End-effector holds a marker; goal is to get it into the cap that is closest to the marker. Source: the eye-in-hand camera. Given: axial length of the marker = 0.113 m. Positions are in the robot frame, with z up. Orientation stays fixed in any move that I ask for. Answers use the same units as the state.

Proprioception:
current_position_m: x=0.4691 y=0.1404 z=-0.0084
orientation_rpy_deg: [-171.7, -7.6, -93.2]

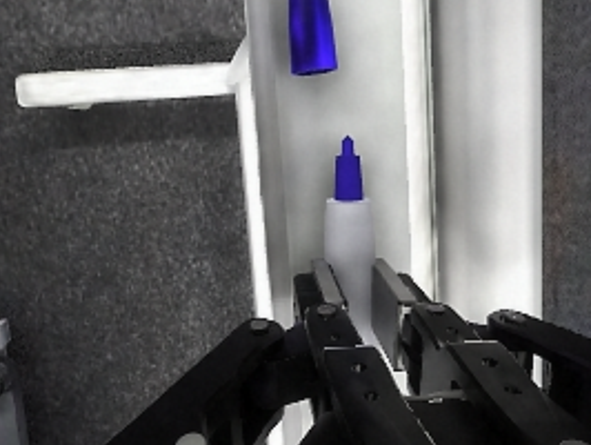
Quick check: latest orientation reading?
[-171.7, -7.6, -93.2]
